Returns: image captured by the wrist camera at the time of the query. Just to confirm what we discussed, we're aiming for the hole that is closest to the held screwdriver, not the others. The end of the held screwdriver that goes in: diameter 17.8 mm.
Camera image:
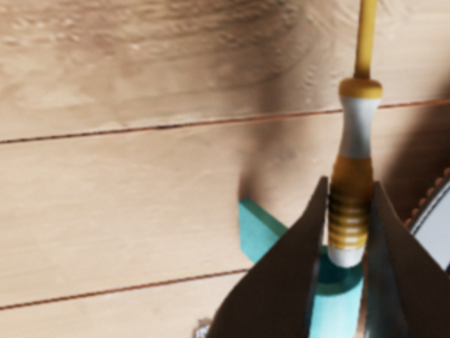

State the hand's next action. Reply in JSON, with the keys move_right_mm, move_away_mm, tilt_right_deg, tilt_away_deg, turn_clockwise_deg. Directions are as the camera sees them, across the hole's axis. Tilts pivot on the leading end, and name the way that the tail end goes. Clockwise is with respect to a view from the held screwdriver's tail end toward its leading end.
{"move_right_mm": -6.8, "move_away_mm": -0.6, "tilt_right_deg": 1, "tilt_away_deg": -9, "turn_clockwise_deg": 0}
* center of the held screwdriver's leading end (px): (344, 260)
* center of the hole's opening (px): (328, 268)
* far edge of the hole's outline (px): (329, 253)
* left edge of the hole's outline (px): (306, 266)
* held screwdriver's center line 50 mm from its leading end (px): (355, 148)
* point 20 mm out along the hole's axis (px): (331, 230)
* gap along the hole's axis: 4.2 mm
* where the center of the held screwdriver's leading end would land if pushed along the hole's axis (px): (343, 268)
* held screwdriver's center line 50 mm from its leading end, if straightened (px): (356, 155)
